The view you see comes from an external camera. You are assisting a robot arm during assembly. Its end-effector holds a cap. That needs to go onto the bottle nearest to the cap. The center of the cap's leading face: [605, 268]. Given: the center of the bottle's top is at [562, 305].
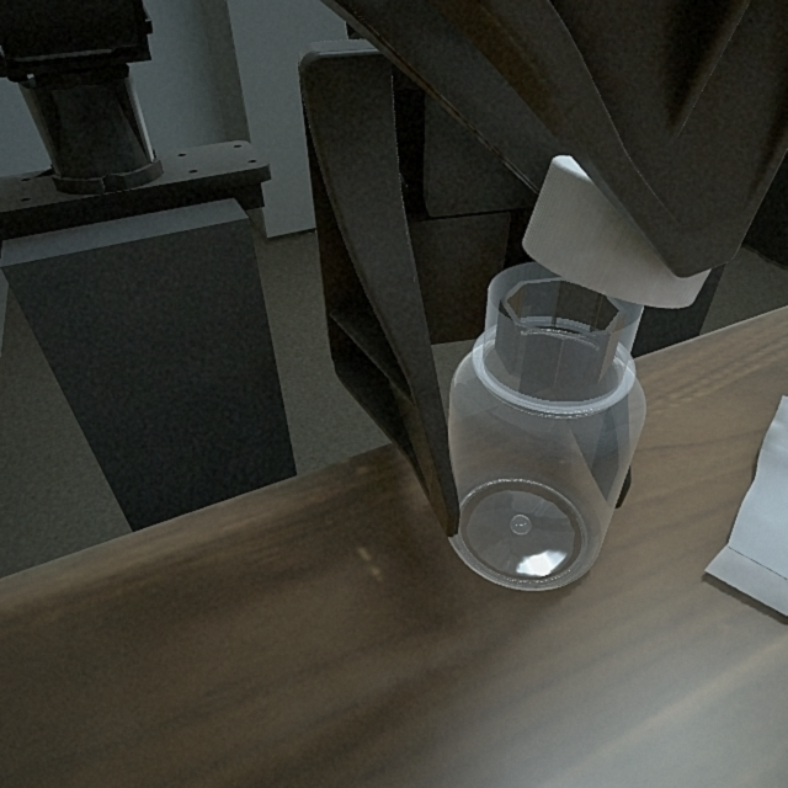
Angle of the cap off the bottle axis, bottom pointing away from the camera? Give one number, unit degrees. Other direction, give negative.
-11
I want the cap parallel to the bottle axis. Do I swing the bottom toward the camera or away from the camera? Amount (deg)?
away, 11 degrees
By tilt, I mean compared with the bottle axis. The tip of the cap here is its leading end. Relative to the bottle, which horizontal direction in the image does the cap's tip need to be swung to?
Right
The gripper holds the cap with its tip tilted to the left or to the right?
The tip is tilted to the left.
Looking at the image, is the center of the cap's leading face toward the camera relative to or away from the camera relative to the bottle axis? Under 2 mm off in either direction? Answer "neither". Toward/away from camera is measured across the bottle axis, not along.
away
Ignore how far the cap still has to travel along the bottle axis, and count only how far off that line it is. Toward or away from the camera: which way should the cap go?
Toward the camera
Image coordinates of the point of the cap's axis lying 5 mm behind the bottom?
[615, 246]
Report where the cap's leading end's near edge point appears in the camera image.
[606, 295]
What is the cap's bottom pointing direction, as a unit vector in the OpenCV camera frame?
[-0.23, 0.82, 0.53]
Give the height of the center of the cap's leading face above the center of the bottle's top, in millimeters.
6.4 mm
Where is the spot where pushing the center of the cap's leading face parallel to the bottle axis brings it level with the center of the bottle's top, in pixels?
[599, 294]
